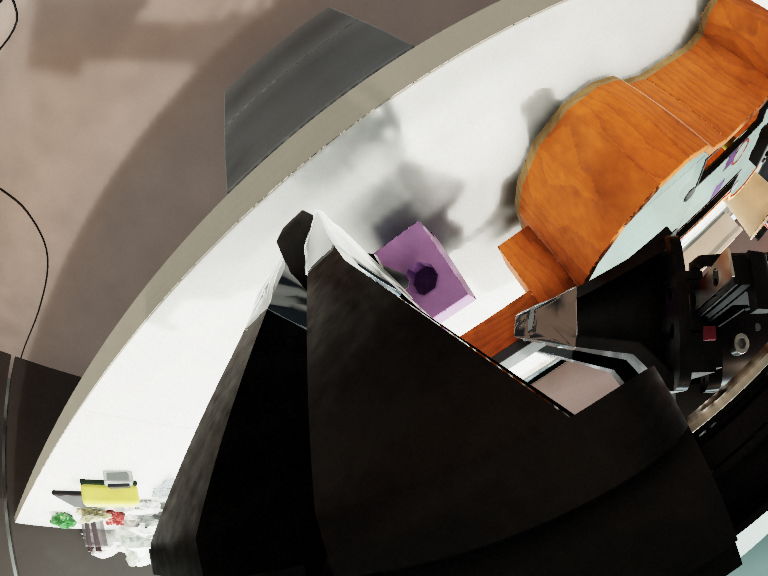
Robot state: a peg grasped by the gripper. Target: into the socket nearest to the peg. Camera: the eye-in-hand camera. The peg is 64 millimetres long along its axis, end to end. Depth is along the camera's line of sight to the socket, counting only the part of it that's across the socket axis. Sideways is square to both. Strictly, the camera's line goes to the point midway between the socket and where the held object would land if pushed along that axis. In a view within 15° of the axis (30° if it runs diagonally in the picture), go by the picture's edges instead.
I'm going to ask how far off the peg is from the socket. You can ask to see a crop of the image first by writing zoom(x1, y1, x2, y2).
zoom(350, 230, 470, 350)
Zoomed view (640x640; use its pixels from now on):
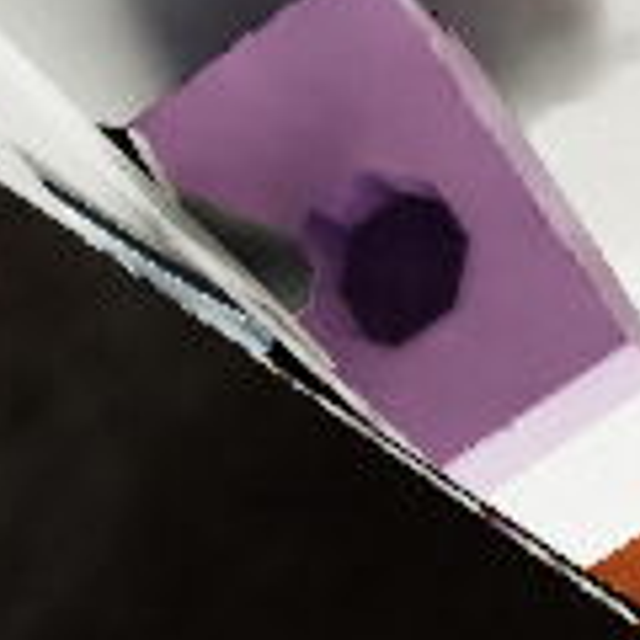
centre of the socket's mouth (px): (380, 257)
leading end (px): (286, 286)
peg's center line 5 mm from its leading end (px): (258, 277)
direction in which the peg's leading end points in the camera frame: [0.45, 0.12, 0.89]
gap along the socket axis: 2 mm
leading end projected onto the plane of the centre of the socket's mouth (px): (295, 289)
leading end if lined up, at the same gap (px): (373, 254)
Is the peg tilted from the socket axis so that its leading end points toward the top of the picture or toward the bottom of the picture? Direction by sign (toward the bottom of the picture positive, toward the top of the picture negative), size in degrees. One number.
0
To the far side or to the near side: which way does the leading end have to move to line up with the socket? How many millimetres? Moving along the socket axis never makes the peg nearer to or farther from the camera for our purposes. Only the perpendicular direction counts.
near side, 5 mm
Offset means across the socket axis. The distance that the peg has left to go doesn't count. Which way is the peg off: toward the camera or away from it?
Away from the camera, 5 mm.
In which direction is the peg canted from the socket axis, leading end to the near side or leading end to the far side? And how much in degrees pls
near side, 6°
